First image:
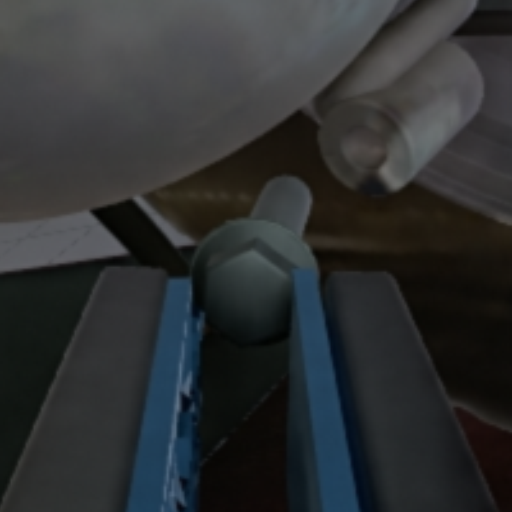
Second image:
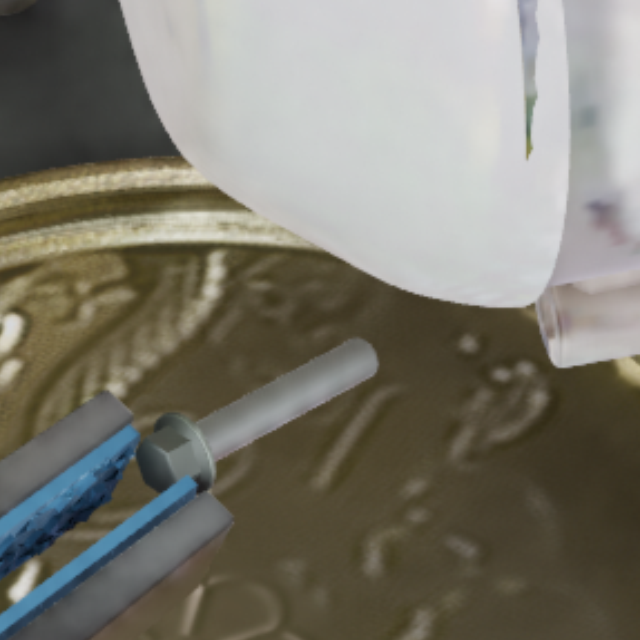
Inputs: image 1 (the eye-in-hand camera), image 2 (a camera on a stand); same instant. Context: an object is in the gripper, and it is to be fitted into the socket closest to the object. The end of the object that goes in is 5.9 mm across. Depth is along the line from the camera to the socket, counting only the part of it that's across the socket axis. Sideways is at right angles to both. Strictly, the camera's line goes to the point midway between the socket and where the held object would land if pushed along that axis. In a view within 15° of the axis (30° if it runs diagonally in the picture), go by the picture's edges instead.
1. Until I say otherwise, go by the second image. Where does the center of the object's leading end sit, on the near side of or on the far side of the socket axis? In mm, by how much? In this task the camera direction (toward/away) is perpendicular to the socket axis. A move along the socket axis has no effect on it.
8.9 mm to the near side

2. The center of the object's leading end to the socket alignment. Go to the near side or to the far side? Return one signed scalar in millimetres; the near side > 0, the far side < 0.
-8.9

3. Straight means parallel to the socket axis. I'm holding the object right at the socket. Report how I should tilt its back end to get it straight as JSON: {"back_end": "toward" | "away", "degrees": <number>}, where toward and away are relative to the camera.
{"back_end": "away", "degrees": 27}

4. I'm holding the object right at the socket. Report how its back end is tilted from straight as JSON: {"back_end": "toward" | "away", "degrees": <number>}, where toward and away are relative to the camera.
{"back_end": "toward", "degrees": 27}

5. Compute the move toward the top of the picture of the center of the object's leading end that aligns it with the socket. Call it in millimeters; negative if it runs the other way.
0.5
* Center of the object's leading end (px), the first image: (286, 198)
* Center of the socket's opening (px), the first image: (364, 149)
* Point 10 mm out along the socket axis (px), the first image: (330, 180)
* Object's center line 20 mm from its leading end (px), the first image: (269, 242)
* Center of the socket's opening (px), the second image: (547, 317)
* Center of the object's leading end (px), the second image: (366, 355)
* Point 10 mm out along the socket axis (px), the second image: (480, 330)
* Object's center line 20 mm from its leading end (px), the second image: (262, 411)
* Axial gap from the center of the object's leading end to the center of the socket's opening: 28.6 mm
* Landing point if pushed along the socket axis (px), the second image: (560, 318)
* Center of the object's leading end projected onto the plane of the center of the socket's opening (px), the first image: (390, 104)
